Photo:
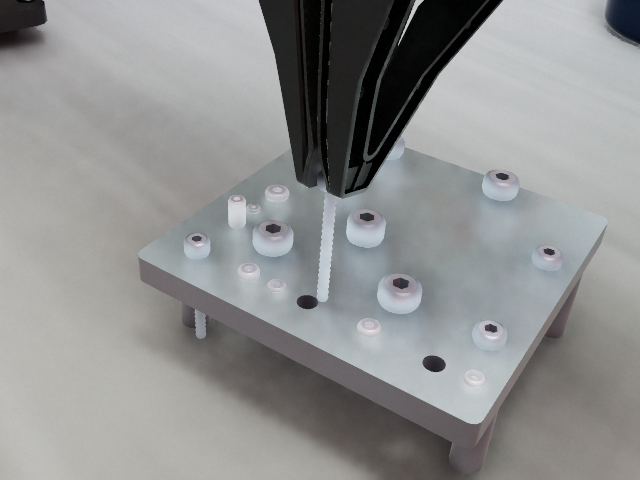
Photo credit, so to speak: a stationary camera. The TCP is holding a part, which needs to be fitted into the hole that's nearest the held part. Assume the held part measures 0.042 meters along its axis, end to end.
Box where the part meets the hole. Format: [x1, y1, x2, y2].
[240, 200, 370, 330]
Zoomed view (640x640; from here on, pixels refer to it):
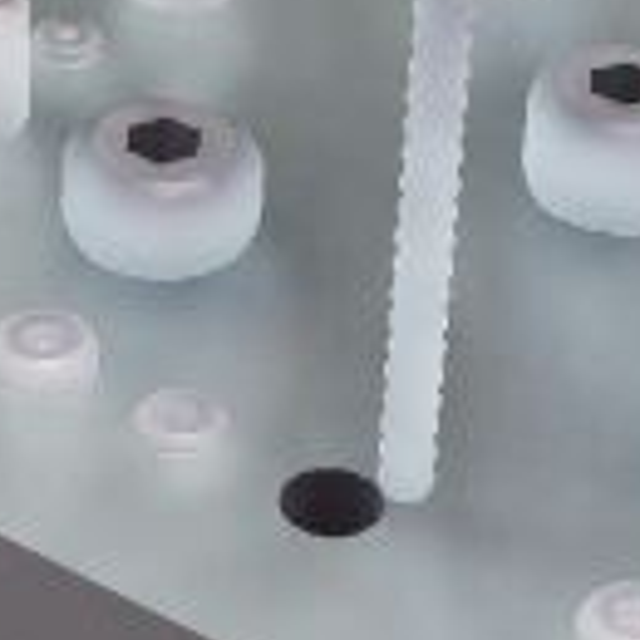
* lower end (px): [404, 487]
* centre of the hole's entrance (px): [331, 502]
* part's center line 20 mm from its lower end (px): [428, 202]
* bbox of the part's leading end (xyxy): [375, 469, 433, 506]
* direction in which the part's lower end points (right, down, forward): [-0.06, 0.82, 0.57]
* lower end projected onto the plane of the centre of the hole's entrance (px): [403, 509]
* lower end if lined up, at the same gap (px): [333, 481]
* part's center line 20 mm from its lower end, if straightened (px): [425, 206]

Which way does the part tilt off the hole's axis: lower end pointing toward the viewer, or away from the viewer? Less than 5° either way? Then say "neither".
neither

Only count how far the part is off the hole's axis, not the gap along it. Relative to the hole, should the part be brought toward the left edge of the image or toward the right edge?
It should be brought toward the left edge.

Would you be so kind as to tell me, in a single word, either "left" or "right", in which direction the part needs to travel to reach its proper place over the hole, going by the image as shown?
left

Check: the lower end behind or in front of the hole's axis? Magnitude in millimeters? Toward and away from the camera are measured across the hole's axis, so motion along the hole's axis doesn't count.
0.2 mm in front
